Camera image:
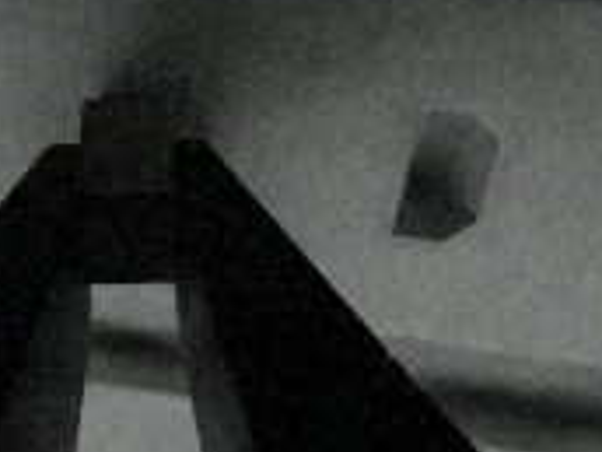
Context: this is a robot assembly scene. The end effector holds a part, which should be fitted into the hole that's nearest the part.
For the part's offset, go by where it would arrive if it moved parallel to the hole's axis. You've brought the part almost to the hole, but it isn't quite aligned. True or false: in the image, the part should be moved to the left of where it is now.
False
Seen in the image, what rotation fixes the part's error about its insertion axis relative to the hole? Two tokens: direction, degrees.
clockwise 9
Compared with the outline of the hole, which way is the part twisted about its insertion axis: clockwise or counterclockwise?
It's twisted counterclockwise.
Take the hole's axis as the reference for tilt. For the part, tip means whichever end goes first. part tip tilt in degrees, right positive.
-3
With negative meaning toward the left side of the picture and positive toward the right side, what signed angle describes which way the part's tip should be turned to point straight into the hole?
+3°
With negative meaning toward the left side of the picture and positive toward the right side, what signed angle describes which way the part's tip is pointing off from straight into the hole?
-3°
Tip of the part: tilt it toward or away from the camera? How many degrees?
Toward, 6°
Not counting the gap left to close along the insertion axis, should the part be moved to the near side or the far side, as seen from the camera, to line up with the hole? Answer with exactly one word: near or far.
near
